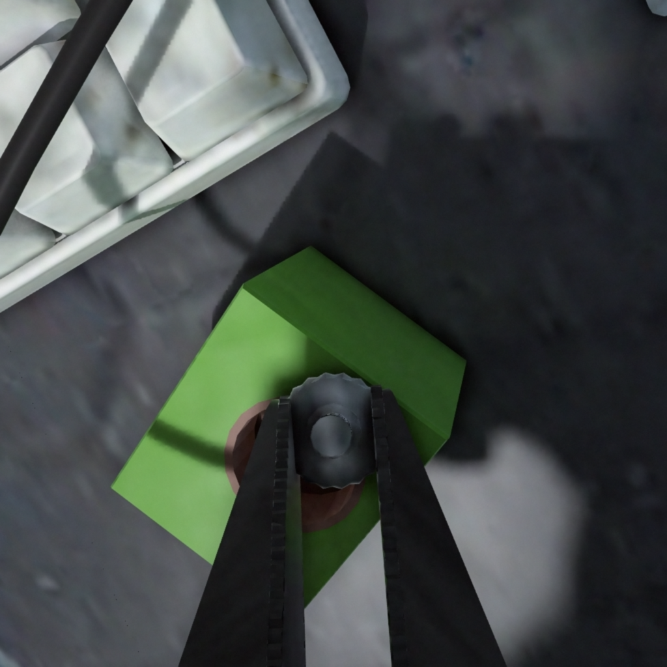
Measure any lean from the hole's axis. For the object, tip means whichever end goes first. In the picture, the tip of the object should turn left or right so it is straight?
right

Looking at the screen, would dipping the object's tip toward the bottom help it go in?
No

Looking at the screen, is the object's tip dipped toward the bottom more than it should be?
Yes

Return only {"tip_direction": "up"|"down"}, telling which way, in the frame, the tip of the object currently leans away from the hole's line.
{"tip_direction": "down"}

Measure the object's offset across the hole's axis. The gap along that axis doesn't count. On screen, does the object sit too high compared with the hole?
Yes

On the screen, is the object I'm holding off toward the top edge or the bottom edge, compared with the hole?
top

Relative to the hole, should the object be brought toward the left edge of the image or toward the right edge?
It should be brought toward the left edge.

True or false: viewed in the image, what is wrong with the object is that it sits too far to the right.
True
